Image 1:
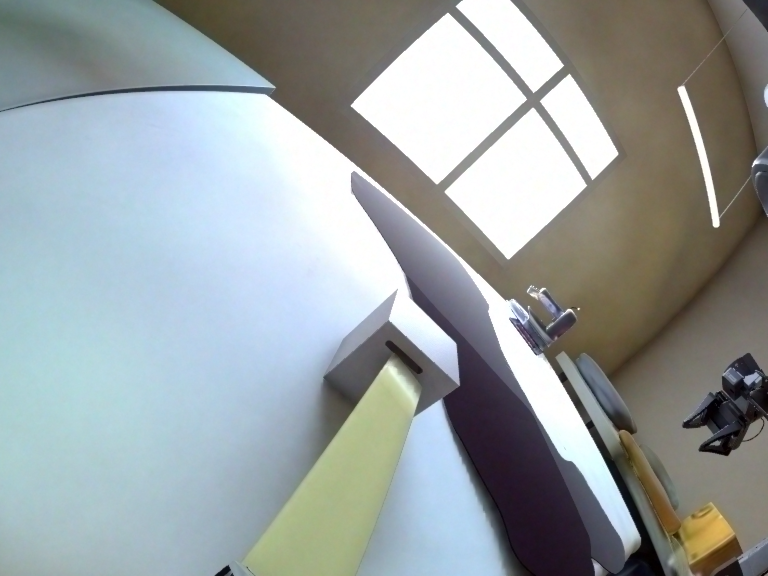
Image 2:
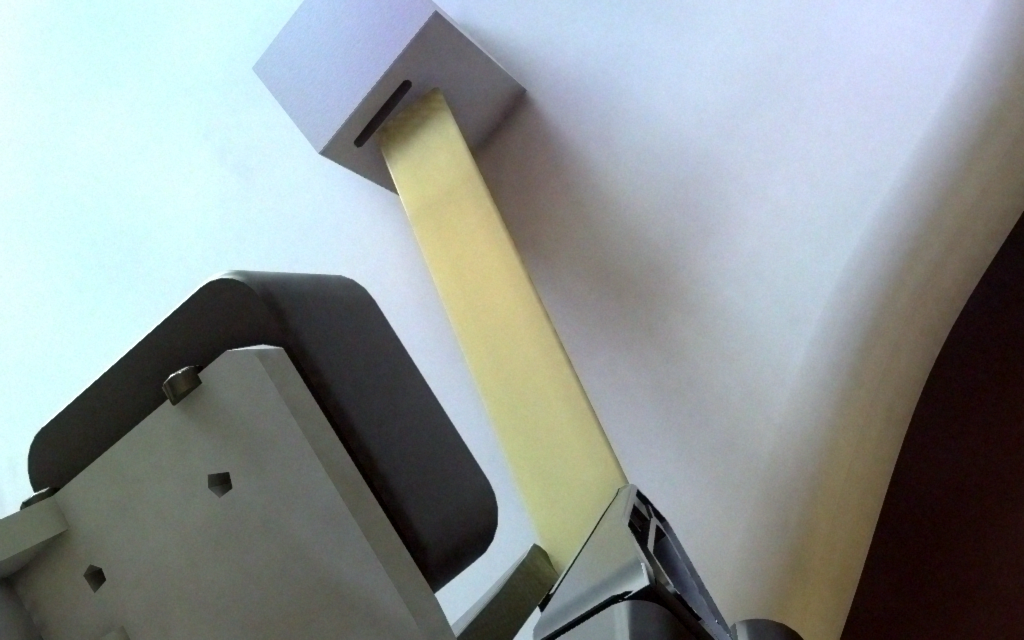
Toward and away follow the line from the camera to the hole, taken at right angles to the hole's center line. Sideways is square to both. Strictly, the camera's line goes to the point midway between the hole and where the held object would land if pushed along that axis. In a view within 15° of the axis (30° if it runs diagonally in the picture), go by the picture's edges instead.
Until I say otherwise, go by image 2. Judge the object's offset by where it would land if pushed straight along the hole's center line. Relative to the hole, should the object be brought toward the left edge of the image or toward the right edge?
It should be brought toward the left edge.
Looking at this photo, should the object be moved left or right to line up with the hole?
It should be moved left.
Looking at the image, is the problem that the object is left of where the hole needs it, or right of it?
It's right of it.
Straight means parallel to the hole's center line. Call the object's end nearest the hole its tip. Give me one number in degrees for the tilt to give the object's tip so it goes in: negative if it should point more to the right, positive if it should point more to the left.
+13°
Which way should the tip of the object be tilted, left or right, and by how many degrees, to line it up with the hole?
Left, 13 degrees
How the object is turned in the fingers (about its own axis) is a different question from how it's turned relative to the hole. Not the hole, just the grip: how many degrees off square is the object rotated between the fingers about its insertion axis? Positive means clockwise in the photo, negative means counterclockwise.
5°
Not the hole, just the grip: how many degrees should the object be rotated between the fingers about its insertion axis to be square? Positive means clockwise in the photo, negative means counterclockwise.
-5°
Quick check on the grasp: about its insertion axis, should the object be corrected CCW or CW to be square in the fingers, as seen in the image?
CCW
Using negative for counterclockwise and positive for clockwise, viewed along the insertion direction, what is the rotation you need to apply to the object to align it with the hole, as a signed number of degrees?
-5°
